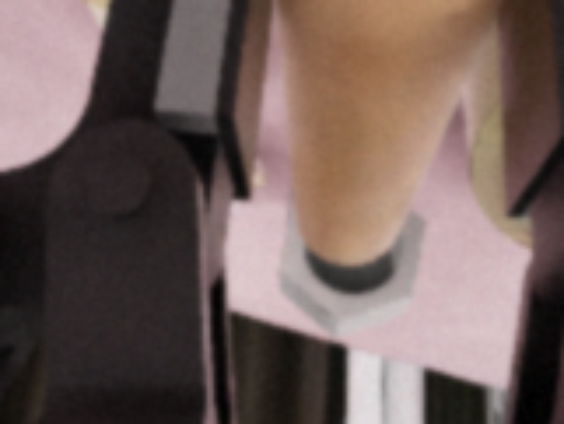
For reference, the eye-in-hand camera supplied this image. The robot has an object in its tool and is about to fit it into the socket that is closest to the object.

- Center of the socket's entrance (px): [353, 245]
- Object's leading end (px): [348, 214]
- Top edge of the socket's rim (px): [353, 198]
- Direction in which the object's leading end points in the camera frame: [-0.04, 0.39, 0.92]

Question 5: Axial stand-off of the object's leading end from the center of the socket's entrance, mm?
Can't tell exactly when looking along the axis: about 6 to 30 mm. A side view would settle it.
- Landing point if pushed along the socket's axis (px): [343, 237]
